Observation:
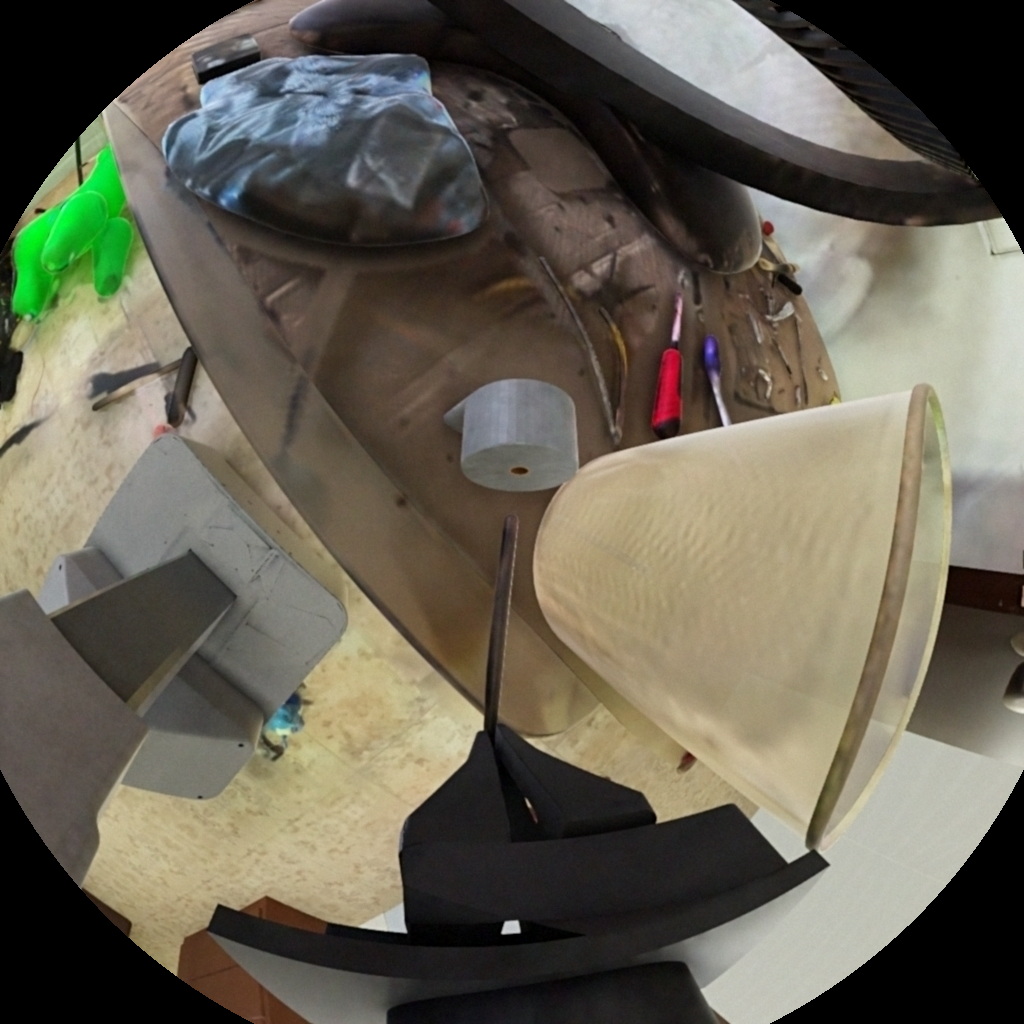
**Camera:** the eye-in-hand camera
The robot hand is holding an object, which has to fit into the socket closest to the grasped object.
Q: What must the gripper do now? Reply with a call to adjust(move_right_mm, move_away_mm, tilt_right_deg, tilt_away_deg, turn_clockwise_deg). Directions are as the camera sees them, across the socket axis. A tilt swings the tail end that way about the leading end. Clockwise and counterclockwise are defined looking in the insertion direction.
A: adjust(2.5, -1.6, 5, -14, 0)
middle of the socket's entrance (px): (519, 470)
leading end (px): (511, 513)
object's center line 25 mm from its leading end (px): (504, 586)
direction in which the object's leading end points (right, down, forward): [0.09, -0.99, 0.06]
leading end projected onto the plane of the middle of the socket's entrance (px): (512, 472)
